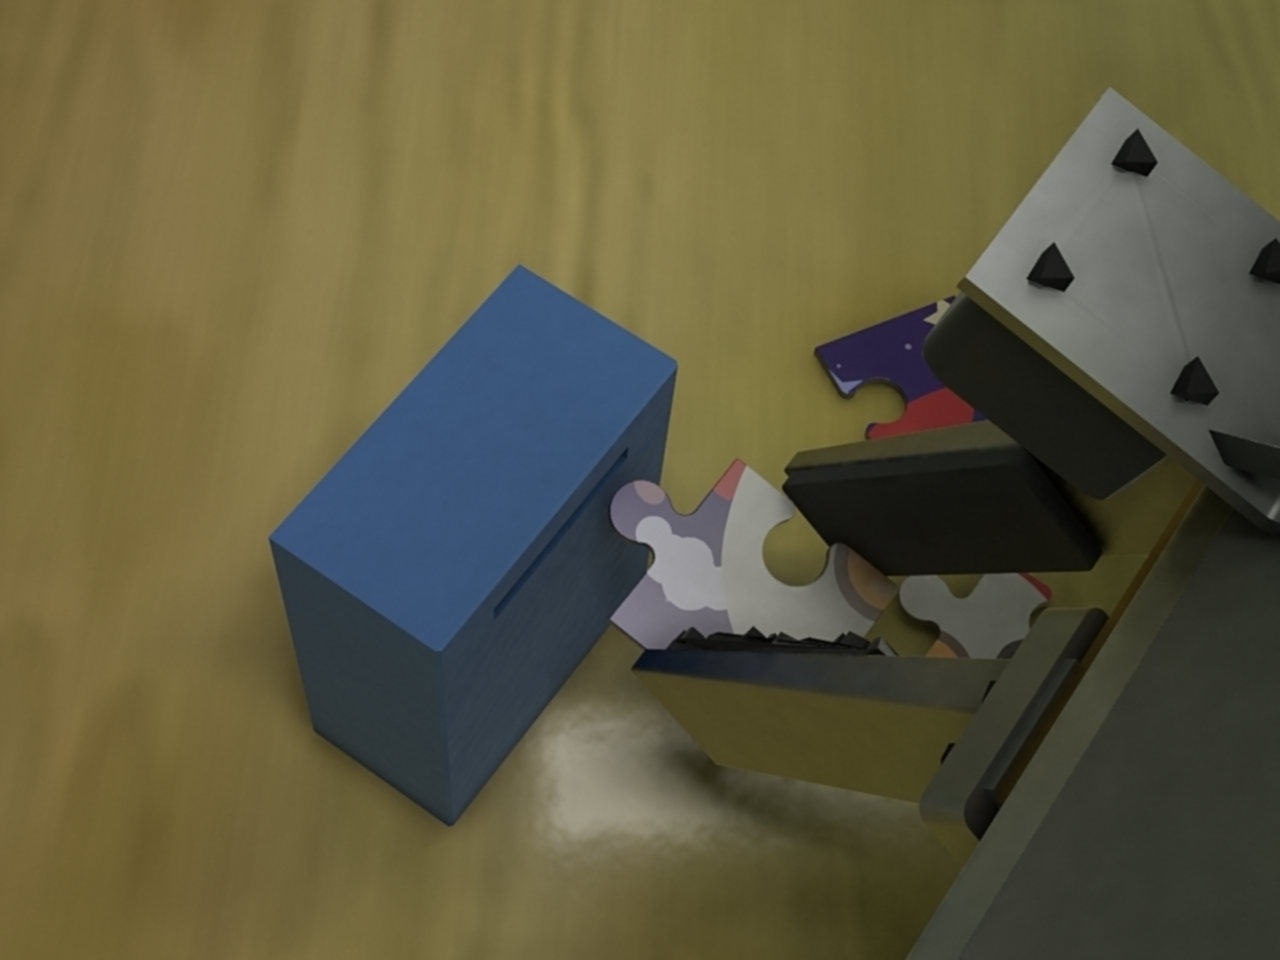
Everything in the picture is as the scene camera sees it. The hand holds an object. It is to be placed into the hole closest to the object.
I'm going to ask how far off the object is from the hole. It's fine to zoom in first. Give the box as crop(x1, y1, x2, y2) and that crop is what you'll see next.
crop(300, 260, 840, 800)
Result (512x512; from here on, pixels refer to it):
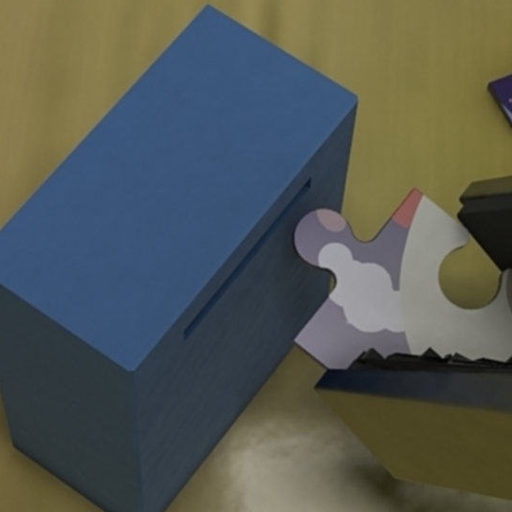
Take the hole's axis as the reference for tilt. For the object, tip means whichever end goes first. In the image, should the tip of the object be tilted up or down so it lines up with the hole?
down
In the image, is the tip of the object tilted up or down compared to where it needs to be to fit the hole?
up
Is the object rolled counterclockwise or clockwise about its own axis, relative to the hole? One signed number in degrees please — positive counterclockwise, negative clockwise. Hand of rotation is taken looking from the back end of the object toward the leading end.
+13
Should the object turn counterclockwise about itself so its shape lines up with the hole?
No
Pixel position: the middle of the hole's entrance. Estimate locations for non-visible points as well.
[248, 257]
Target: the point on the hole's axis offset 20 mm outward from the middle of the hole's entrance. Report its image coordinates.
[361, 330]
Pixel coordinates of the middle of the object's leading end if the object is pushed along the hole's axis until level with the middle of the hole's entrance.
[291, 215]
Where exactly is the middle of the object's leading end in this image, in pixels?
[299, 220]
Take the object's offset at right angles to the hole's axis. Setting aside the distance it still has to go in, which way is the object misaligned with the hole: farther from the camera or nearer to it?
Farther
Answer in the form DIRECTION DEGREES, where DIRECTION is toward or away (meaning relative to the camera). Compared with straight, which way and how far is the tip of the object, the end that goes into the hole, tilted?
toward 12
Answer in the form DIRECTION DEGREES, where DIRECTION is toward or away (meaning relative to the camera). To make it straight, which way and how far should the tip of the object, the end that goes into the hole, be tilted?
away 12
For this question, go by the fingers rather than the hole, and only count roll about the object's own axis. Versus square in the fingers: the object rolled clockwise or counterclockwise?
Counterclockwise
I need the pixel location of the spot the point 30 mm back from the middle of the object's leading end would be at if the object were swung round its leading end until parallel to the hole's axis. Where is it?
[465, 327]
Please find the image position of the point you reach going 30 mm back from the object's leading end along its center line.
[454, 344]
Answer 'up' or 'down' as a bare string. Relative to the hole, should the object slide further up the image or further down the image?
down
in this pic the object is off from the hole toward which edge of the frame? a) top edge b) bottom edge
a
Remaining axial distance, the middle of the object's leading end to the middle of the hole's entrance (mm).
1.3 mm
